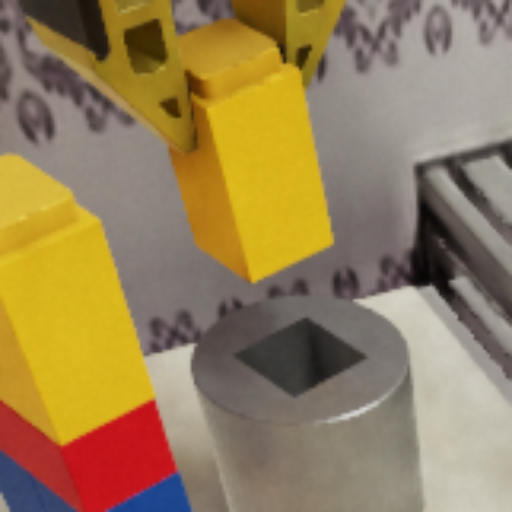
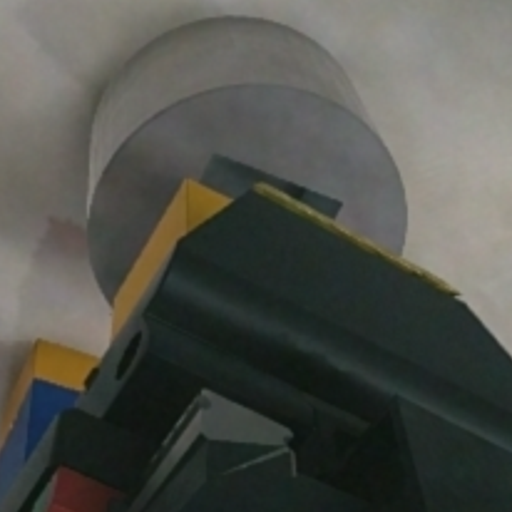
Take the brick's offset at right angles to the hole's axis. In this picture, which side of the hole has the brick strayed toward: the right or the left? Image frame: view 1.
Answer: It has strayed toward the left.

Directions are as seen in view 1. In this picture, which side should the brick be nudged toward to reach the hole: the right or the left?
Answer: It should be nudged toward the right.

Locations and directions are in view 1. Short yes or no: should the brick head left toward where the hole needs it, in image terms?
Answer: No

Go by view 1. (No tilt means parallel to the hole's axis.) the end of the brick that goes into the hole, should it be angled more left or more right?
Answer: left

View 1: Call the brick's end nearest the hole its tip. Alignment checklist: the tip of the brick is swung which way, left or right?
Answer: right

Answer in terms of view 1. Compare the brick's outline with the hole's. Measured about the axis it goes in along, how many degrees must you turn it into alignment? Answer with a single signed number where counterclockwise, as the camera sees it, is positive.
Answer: +4 degrees

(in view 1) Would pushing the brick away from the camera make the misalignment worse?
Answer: Yes

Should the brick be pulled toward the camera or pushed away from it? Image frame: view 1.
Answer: pulled
